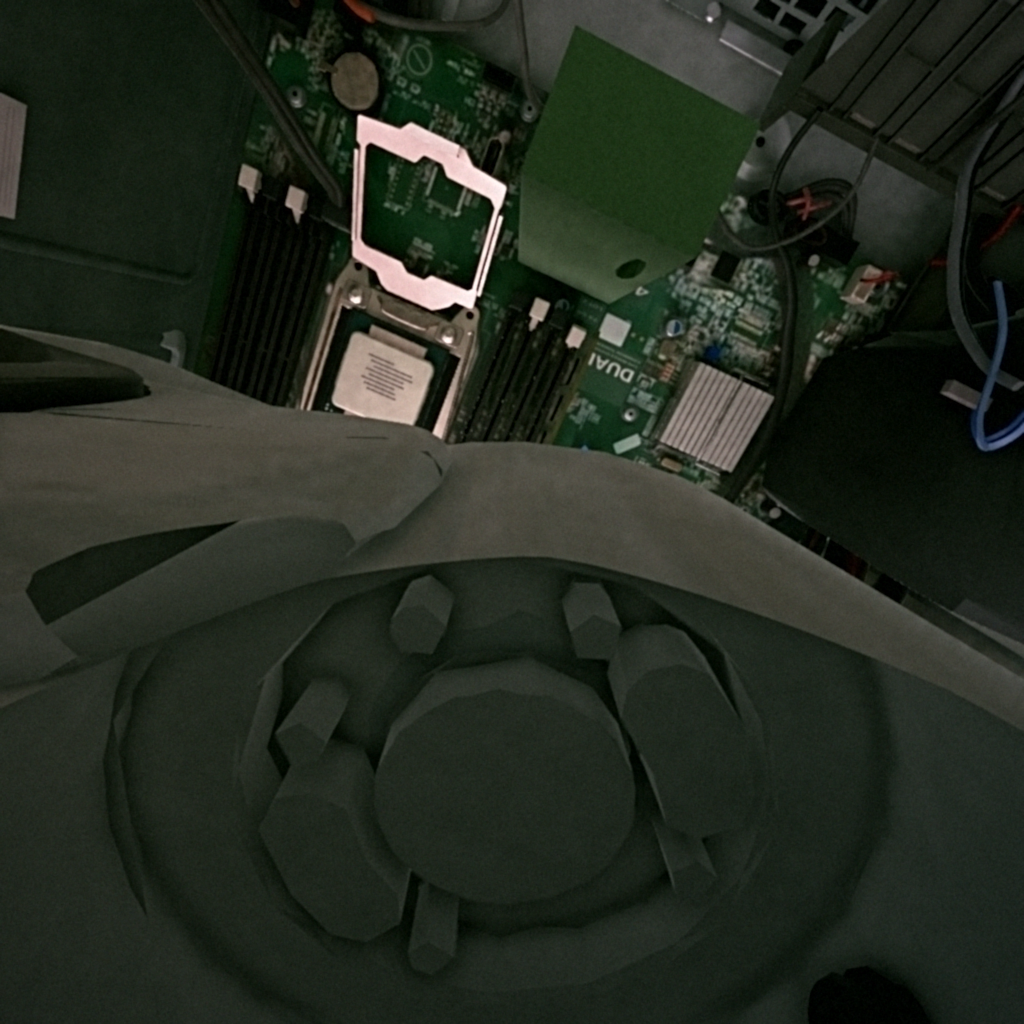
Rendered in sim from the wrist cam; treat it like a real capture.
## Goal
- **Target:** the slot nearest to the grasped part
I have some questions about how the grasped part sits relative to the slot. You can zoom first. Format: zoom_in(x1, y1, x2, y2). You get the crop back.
zoom_in(440, 170, 770, 500)
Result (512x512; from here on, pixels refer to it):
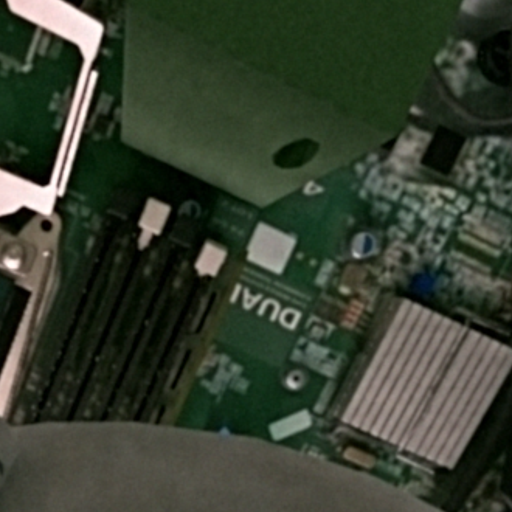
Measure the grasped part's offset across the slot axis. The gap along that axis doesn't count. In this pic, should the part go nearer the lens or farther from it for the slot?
Farther
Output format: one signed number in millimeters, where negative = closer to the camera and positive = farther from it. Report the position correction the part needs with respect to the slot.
3
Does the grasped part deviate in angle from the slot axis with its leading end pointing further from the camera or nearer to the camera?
Further
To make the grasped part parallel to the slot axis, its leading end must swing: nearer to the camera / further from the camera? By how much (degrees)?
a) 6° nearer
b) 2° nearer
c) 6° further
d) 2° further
a
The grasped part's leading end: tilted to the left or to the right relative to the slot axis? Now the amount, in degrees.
0°
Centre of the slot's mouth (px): (294, 155)
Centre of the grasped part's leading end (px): (234, 257)
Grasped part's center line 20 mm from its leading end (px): (195, 345)
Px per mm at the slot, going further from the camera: 1.1
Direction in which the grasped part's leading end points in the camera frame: [0.40, -0.90, -0.18]
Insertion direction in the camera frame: [0.39, -0.88, -0.27]
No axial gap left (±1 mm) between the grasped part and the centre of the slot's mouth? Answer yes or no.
No
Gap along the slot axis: 23 mm
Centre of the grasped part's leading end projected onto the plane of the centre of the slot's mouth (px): (284, 147)
